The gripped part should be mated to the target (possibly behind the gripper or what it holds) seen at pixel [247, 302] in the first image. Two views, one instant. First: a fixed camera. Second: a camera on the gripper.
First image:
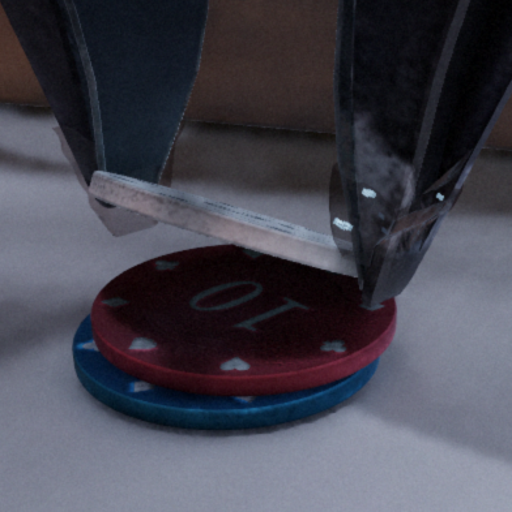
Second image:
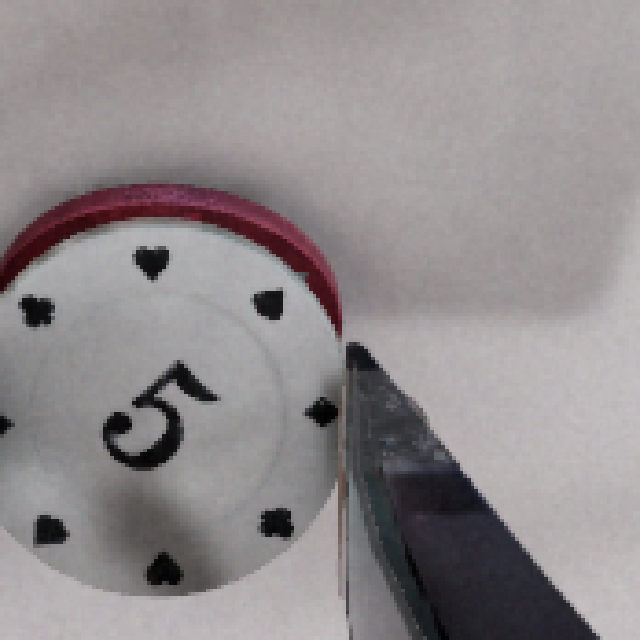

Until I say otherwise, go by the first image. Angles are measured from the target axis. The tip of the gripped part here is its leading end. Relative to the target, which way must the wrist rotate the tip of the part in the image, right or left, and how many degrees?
Right, 18 degrees
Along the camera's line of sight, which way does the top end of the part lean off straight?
Away from the camera
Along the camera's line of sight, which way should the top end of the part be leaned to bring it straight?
Toward the camera
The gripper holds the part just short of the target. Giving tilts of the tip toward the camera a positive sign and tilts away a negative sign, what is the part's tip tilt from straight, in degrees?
+20°
